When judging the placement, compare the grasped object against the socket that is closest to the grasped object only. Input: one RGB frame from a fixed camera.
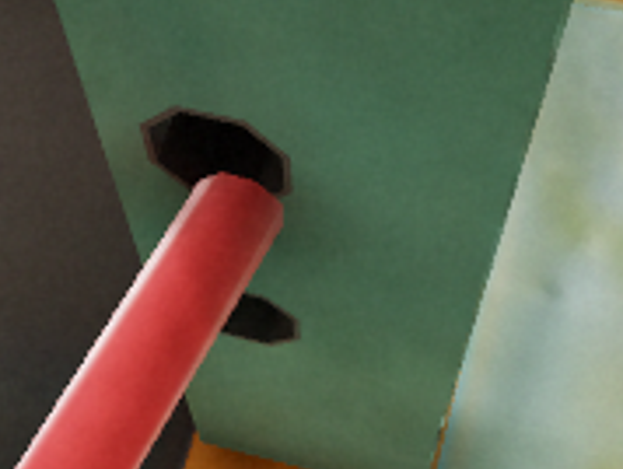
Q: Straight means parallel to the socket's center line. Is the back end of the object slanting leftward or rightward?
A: It slants leftward.

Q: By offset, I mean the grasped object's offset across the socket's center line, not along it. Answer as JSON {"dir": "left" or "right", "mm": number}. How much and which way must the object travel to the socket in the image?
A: {"dir": "left", "mm": 3.6}

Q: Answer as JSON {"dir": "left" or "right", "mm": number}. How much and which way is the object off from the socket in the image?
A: {"dir": "right", "mm": 3.6}

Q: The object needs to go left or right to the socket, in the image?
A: Left

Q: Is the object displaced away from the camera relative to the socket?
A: Yes

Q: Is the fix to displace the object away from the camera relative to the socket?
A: No
